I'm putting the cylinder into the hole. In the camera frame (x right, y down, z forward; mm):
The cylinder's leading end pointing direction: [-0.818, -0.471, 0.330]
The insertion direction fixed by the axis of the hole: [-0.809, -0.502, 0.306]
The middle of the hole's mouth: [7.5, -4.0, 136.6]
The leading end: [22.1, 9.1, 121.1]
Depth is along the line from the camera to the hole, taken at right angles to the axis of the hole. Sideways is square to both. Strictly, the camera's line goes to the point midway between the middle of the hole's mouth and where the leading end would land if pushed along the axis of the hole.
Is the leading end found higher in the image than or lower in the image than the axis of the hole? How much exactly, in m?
Lower, 0.0031 m
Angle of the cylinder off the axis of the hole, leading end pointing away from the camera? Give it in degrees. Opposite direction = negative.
1
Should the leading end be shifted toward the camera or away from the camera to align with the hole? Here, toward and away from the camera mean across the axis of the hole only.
Away
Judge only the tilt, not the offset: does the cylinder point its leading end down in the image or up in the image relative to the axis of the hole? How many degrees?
Down, 2 degrees
